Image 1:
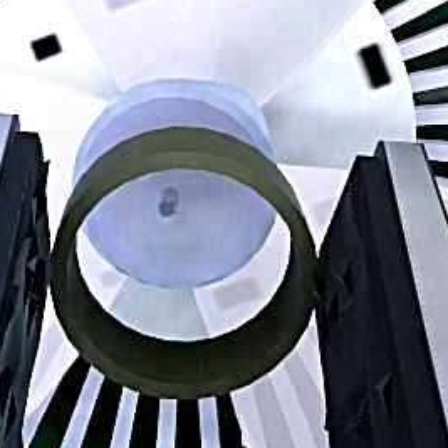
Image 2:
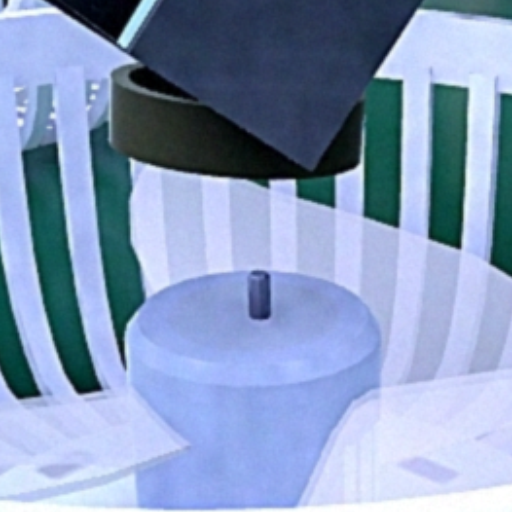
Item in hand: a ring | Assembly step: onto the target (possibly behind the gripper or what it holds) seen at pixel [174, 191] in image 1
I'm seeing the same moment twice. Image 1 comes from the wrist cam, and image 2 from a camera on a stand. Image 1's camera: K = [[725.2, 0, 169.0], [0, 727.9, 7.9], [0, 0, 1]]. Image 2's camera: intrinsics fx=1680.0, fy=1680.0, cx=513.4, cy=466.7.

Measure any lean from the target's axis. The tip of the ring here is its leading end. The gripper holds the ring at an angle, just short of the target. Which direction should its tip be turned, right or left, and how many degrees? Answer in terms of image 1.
Right, 5 degrees
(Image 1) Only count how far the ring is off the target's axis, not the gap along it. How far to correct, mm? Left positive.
2.2 mm
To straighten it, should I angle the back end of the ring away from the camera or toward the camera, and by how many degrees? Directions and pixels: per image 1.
Toward the camera, 6 degrees
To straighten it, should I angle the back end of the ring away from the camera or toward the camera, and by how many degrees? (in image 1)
Toward the camera, 6 degrees
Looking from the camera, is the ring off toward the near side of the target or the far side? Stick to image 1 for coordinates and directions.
Near side
